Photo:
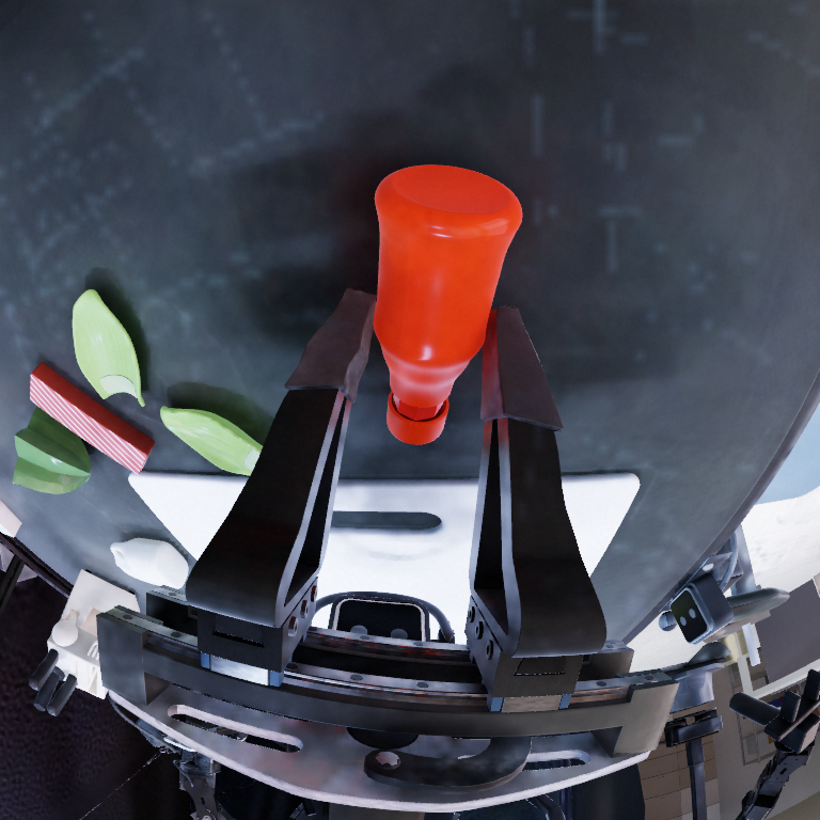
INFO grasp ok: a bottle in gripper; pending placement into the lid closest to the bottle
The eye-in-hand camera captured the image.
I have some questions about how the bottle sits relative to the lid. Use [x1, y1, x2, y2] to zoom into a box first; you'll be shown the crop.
[310, 220, 590, 500]
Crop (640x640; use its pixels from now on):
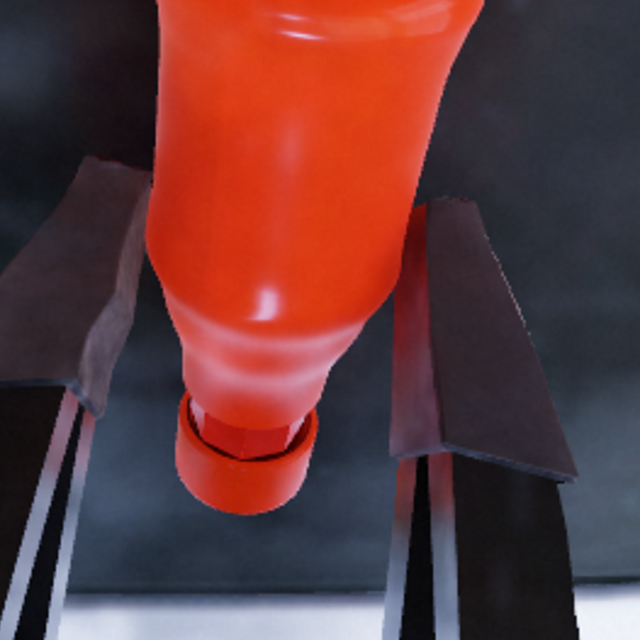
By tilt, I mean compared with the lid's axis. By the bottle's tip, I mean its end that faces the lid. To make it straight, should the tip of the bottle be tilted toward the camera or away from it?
The tip should be tilted 5° toward the camera.
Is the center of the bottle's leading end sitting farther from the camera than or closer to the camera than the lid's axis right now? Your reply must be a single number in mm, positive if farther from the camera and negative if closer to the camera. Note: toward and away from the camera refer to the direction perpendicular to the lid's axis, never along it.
-3.6
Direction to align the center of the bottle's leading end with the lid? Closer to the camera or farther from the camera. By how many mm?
Farther, 3.6 mm
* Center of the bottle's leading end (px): (247, 413)
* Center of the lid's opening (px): (249, 412)
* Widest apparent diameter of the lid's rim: 118 px
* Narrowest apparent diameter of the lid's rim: 88 px
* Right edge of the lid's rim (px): (308, 422)
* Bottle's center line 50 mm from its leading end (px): (294, 116)
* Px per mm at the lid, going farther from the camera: 5.1
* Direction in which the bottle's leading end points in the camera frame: [-0.08, 0.58, 0.81]
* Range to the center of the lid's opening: 13.8 cm
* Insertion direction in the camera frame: [-0.10, 0.64, 0.76]
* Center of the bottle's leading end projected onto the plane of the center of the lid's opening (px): (244, 430)
